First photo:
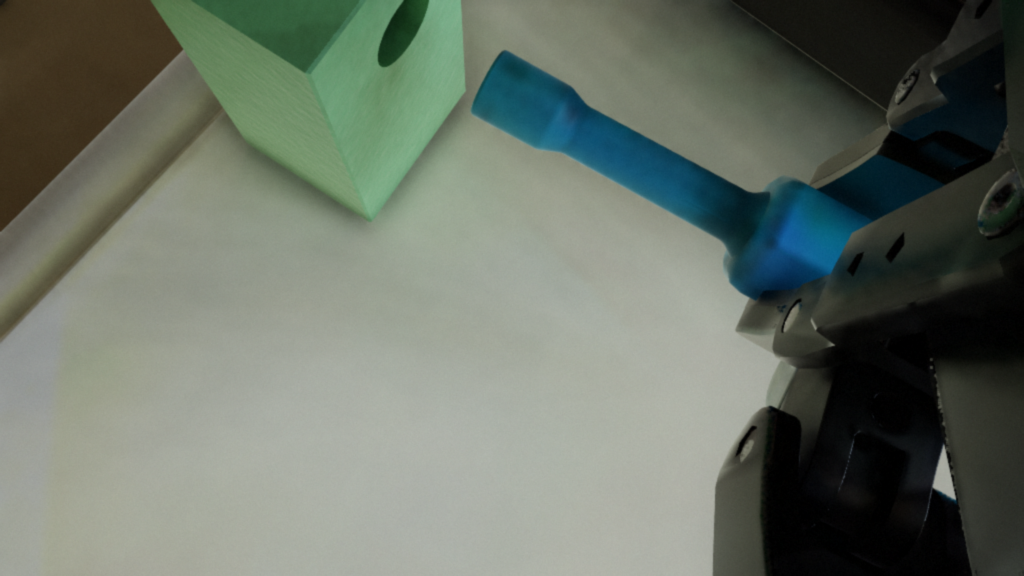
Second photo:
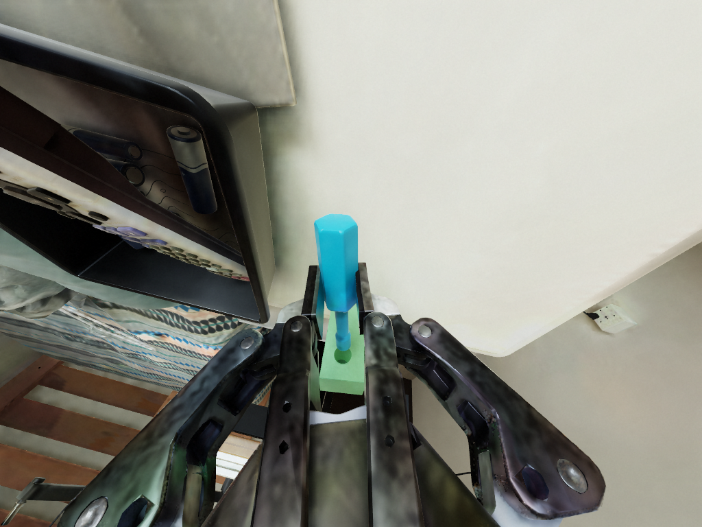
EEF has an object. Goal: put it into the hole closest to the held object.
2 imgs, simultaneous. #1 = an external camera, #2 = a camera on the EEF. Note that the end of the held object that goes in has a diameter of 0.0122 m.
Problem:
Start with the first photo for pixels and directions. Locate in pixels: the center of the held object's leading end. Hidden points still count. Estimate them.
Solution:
(486, 81)
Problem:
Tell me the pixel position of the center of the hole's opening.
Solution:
(403, 27)
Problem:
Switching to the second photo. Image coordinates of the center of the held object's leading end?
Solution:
(343, 344)
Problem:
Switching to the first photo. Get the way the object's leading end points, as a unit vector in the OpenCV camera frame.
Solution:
[-0.88, -0.48, -0.02]
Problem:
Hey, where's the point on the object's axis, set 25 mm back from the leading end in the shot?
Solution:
(616, 153)
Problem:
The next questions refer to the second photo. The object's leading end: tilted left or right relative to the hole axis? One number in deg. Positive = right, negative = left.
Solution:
5
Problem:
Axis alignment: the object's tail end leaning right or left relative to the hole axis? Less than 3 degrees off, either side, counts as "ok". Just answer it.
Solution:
Left
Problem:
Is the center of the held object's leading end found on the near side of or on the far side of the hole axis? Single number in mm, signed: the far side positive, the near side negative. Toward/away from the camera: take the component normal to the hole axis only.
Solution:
1.6
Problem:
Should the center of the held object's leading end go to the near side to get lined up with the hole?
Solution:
Yes
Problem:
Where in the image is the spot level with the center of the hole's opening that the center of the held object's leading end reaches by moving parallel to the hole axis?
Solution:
(342, 352)
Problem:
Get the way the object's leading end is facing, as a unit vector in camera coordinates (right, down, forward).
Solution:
[0.01, 0.79, 0.61]
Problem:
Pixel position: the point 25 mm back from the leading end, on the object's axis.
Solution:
(342, 325)
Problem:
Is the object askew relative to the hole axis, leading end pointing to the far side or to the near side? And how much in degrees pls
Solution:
6 degrees to the near side
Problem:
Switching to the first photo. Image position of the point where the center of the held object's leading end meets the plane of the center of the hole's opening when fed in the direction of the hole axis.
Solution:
(405, 30)
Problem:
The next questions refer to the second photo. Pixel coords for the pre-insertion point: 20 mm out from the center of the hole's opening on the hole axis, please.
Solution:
(344, 344)
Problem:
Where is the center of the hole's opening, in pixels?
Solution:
(342, 354)
